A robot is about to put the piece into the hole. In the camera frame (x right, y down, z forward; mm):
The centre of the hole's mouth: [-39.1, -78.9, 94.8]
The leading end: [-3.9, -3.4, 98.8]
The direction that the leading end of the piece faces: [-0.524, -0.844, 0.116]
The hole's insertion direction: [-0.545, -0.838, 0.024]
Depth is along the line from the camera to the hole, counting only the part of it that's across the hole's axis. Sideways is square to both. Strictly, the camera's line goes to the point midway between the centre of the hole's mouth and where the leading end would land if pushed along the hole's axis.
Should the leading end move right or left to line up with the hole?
Right
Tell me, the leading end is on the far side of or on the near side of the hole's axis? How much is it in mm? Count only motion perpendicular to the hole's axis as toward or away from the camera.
Far side, 5 mm
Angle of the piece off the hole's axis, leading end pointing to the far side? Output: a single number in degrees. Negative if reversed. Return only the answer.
+5
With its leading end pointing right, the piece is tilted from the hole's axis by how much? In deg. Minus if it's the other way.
+1
